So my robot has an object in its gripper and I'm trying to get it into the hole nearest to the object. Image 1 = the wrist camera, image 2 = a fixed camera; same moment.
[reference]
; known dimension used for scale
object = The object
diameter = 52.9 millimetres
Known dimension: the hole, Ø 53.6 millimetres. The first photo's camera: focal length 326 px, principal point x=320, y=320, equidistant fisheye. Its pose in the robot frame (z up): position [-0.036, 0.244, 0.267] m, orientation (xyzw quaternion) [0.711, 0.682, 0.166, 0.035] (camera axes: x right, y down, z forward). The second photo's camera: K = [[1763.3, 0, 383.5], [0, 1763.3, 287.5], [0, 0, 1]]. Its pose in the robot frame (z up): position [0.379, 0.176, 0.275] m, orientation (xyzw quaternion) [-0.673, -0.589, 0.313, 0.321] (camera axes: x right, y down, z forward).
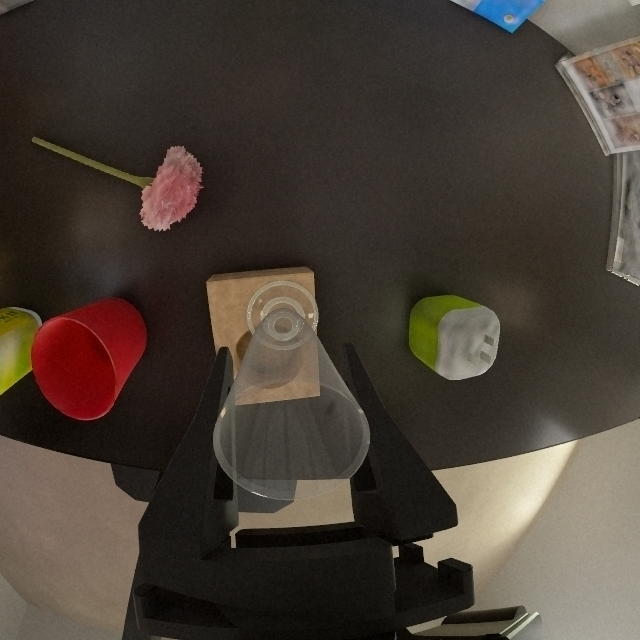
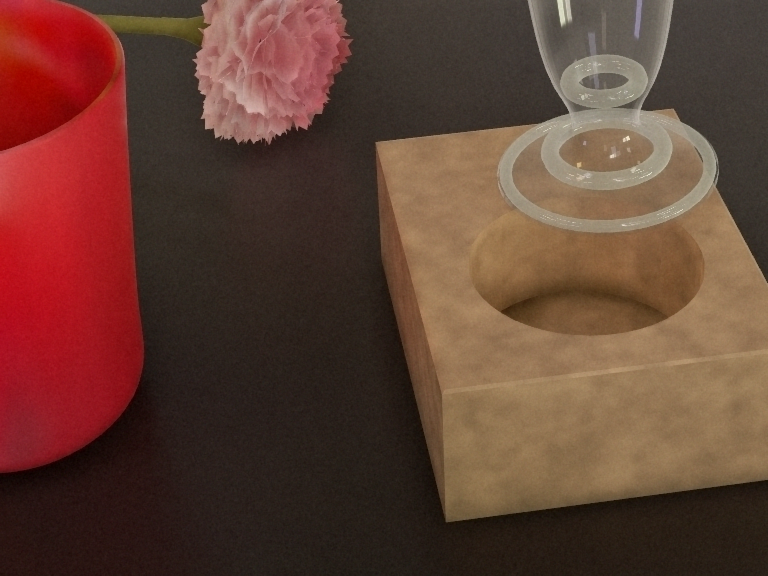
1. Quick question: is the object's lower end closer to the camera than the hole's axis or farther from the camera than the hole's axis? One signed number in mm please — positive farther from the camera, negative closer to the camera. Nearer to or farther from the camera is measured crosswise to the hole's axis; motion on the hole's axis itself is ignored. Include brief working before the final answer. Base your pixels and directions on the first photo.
The first photo: leading end at x=282, y=315, hole at x=268, y=357
The second photo: leading end at x=607, y=173, hole at x=585, y=262
Let g be the gap along the axis, d the offset away from the first photo's camera, and s the offset to the right in the first photo
s ≈ 15.7 mm
In the first photo it looks -29.2 mm out along the axis: 0.39 g + 0.92 d - 0.08 s = -29.2
In the second photo it looks 21.7 mm out along the axis: 0.81 g - 0.55 d + 0.19 s = 21.7
Solving: g = 1.9 mm, d = -31.2 mm
Answer: -31.2
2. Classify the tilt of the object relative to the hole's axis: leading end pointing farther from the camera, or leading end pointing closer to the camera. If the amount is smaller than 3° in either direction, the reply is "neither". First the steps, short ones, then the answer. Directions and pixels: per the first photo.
Leading end at x=282, y=315
50 mm back along its center line: x=284, y=338
If it were straight, that would be at x=289, y=338
The difference has a component of 0.7 px closer to the camera
At about 1.62 px/mm, that's 0.7 / 1.62 = 0.4 mm
Its rear end leans asin(0.4 / 50) = 0° that way
Answer: neither
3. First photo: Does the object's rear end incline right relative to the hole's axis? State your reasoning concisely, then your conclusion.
Leading end at x=282, y=315
50 mm back along its center line: x=284, y=338
If it were straight, that would be at x=289, y=338
The difference has a component of 4.9 px left
At about 1.72 px/mm, that's 4.9 / 1.72 = 2.8 mm
Its rear end leans asin(2.8 / 50) = 3° that way, so its leading end points right
Answer: No
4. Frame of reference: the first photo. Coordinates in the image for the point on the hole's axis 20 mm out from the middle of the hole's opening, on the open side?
x=270, y=368
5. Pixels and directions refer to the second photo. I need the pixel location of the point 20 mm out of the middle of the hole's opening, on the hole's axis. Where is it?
x=587, y=189
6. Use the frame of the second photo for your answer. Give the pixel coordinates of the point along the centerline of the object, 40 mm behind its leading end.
x=602, y=27
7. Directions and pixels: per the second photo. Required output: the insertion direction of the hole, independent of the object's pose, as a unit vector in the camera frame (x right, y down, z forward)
[0.04, 0.80, 0.60]
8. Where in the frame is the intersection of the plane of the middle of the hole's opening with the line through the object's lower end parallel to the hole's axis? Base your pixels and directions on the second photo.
x=606, y=179
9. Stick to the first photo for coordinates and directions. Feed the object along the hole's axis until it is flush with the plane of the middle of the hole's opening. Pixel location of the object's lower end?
x=282, y=315
